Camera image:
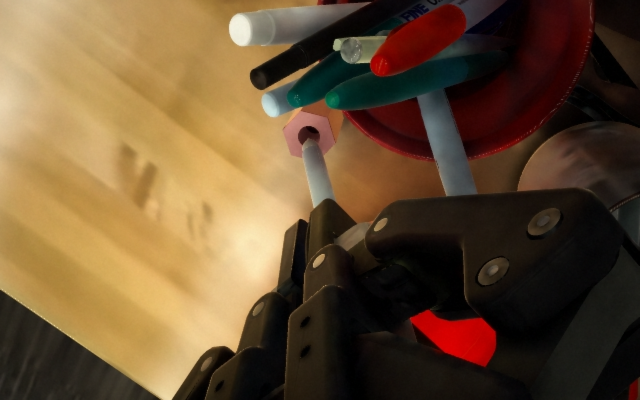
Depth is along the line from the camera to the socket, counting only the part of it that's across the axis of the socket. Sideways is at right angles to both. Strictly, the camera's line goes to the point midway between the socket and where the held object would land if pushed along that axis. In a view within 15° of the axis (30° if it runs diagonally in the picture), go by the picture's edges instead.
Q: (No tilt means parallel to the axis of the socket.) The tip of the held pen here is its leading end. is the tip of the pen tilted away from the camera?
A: no

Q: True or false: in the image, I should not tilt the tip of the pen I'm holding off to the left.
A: True
